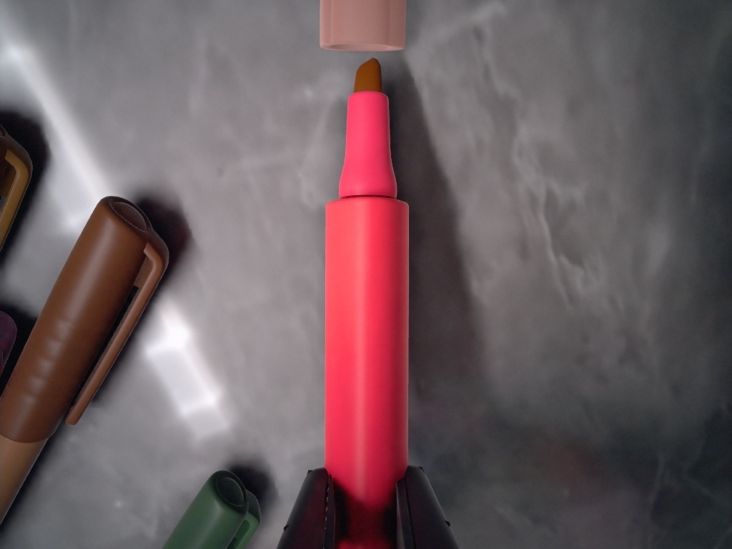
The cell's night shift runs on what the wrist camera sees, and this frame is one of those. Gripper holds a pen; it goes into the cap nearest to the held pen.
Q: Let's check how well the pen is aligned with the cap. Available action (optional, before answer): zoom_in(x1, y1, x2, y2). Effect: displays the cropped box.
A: zoom_in(280, 10, 470, 200)
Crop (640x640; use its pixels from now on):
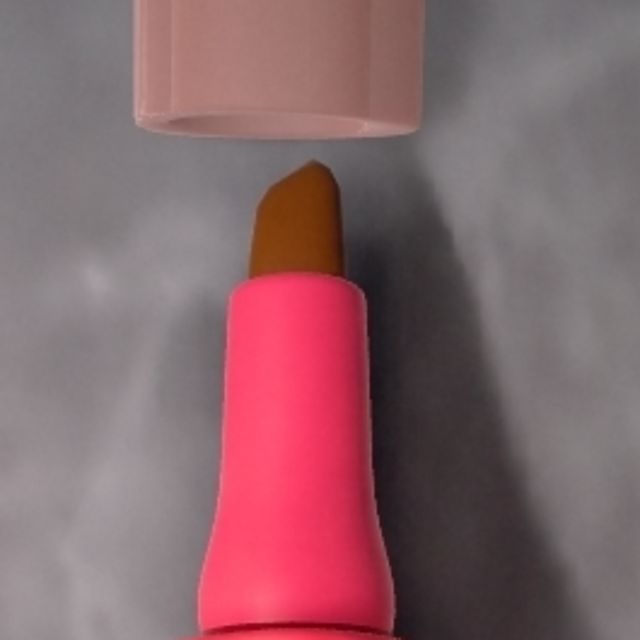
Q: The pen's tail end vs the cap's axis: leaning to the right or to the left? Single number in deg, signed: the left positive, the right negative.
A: -1
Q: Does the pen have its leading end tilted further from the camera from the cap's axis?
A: Yes
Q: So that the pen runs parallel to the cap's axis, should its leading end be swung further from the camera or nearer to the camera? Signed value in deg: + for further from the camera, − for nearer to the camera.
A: -18
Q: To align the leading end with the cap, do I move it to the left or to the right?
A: Left
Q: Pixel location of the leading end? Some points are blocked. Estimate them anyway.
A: (306, 160)
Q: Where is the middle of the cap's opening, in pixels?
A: (270, 125)
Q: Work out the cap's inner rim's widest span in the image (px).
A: 197
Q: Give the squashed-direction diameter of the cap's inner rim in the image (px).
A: 20
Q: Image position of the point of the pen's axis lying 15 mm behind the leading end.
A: (305, 438)
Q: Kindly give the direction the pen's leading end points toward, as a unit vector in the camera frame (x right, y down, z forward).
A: [0.00, -1.00, -0.01]
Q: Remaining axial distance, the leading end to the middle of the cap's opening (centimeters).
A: 0.17 cm
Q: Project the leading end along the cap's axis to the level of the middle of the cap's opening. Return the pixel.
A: (306, 125)
